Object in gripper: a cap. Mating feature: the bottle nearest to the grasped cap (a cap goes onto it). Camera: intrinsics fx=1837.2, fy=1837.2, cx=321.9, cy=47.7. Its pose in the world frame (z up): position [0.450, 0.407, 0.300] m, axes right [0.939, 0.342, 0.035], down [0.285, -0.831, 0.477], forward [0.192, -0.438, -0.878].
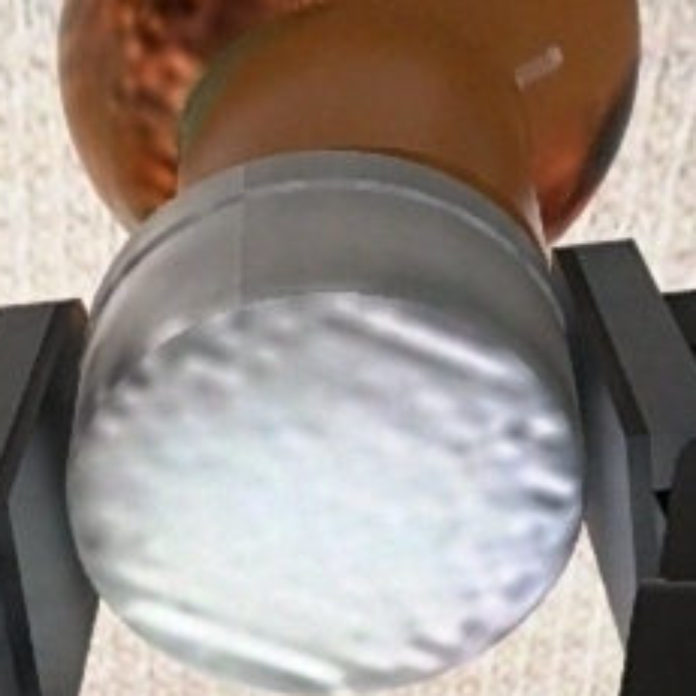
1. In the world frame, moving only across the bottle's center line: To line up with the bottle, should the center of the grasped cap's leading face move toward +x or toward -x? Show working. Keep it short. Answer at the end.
Move to the right ≈ 3.1 mm, along [0.92, 0.40, 0.00]
Move away from the viewer ≈ -0.1 mm, along [0.40, -0.92, 0.00]
x: 3.1 × 0.92 + -0.1 × 0.4 = 2.8 mm
Answer: +x
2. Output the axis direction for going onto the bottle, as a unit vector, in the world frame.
[0.00, 0.00, -1.00]
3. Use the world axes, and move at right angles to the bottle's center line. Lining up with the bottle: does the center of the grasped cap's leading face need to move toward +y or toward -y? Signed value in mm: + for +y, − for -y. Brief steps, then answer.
Move to the right ≈ 3.1 mm, along [0.92, 0.40, 0.00]
Move away from the viewer ≈ -0.1 mm, along [0.40, -0.92, 0.00]
y: 3.1 × 0.4 + -0.1 × -0.92 = 1.3 mm
Answer: +1.3
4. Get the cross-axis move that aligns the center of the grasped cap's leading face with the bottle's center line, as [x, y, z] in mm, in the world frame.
[2.7, 1.3, 0.0]
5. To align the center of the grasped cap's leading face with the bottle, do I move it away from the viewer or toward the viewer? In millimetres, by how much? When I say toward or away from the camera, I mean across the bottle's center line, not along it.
0.1 mm toward
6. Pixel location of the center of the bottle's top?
(359, 312)
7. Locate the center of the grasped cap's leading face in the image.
(326, 360)
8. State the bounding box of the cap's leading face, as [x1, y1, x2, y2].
[83, 148, 566, 549]
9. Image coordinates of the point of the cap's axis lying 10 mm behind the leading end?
(330, 434)
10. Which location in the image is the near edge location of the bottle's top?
(347, 145)
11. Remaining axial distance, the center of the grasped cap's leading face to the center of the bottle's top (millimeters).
6.1 mm
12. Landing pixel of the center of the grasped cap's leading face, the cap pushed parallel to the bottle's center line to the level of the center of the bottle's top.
(324, 316)
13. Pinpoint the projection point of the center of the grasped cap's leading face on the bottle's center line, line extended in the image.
(362, 356)
